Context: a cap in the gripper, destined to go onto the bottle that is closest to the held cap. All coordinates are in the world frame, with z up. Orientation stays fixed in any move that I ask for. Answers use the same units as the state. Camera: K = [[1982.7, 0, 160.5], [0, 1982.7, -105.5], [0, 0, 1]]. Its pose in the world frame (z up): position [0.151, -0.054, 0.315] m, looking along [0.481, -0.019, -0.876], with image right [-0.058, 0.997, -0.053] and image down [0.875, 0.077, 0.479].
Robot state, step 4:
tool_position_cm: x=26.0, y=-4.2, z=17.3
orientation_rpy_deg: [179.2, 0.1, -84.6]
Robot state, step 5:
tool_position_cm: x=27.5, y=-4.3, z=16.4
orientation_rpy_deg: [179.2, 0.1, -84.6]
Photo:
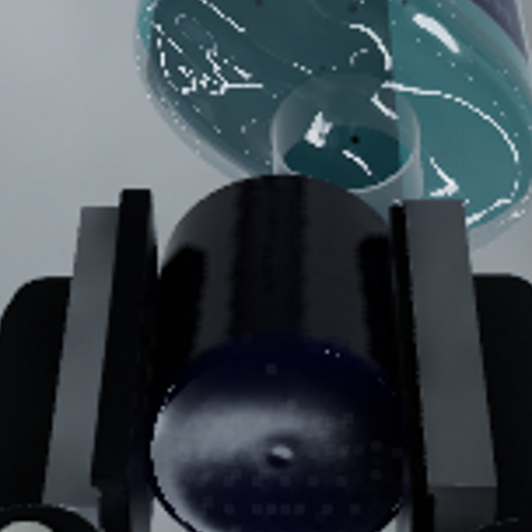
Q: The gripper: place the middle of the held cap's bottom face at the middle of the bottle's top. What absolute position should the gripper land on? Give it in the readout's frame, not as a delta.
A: x=27.1, y=-3.7, z=14.5
